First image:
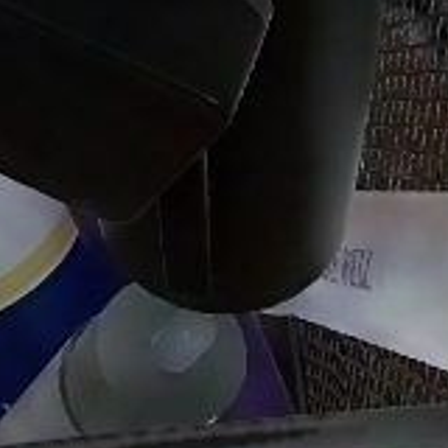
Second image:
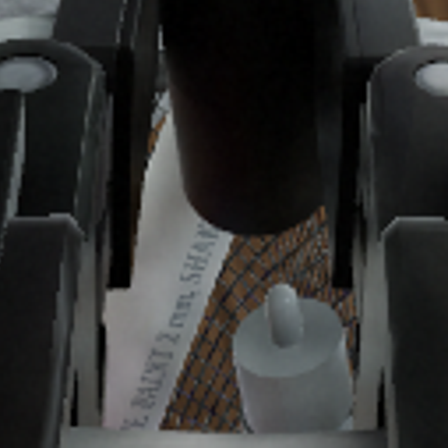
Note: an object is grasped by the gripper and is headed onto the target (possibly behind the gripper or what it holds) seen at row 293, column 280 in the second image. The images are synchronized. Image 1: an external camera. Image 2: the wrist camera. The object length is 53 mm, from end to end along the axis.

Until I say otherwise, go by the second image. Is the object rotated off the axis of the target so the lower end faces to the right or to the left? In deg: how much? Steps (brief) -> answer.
Lower end at (259, 168)
20 mm back along its center line: (244, 51)
If it were straight, that would be at (240, 52)
The difference has a component of 4.4 px to the right
At about 9.12 px/mm, that's 4.4 / 9.12 = 0.5 mm
Its top leans asin(0.5 / 20) = 1° that way, so its lower end points to the left
=> left, 1°
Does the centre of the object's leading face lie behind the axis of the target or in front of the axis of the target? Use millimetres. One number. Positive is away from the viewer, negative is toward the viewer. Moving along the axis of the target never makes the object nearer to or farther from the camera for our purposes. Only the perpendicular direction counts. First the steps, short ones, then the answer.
The second image: lower end at (259, 168), target at (280, 293)
The first image: lower end at (223, 198), target at (192, 321)
Let g be the gap along the axis, d the offset away from the second image's camera, and s the offset to the right in the second image
s ≈ 0.1 mm
In the second image it looks 13.7 mm out along the axis: 0.54 g + 0.84 d = 13.7
In the first image it looks 2.0 mm across the axis (right is positive): 0.98 d - 0.19 s = 2.0
Solving: g = 22.2 mm, d = 2.1 mm
=> 2.1
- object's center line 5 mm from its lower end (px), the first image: (225, 164)
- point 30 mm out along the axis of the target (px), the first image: (197, 135)
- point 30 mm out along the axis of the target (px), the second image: (254, 139)
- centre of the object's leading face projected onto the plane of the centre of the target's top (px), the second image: (278, 278)
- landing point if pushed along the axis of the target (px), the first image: (216, 327)
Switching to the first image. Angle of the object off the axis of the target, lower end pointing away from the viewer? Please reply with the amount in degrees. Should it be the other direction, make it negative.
1
